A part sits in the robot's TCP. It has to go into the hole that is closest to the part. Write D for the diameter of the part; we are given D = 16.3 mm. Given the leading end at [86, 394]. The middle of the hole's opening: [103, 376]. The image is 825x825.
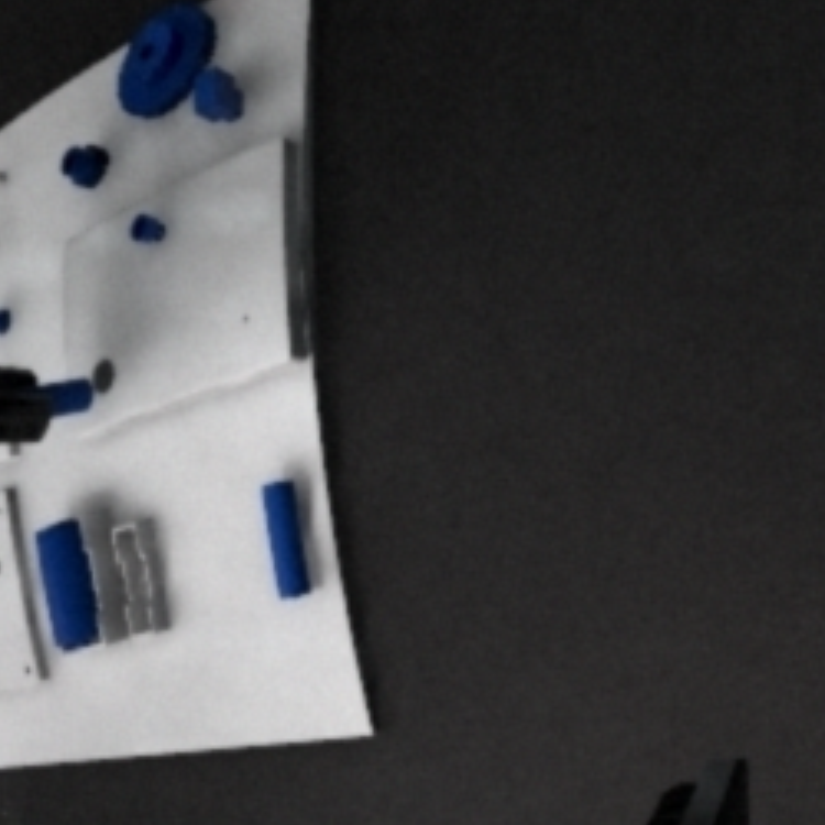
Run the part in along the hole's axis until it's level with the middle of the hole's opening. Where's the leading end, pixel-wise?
[99, 394]

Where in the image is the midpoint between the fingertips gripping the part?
[26, 404]

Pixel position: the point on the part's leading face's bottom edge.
[86, 411]

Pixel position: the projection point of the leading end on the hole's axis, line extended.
[90, 376]

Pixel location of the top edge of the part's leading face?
[86, 377]

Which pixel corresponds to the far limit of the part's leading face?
[79, 393]

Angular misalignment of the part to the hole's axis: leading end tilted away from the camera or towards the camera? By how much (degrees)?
Hard to tell from this view: somewhere between 34 degrees towards and 0 degrees. I'd look again from closer, or from another side.

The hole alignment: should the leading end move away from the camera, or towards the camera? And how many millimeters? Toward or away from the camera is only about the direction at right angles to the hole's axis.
Can't tell exactly from this view: somewhere between 4.0 mm towards and 8.0 mm away. A closer look or another angle would help.

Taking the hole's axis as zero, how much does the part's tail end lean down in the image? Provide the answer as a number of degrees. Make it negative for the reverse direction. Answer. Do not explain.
8

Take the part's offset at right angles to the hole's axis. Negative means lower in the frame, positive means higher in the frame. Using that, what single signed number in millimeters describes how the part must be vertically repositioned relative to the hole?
+8.6 mm

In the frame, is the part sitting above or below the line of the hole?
Below

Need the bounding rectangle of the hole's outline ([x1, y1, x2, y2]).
[92, 359, 114, 393]
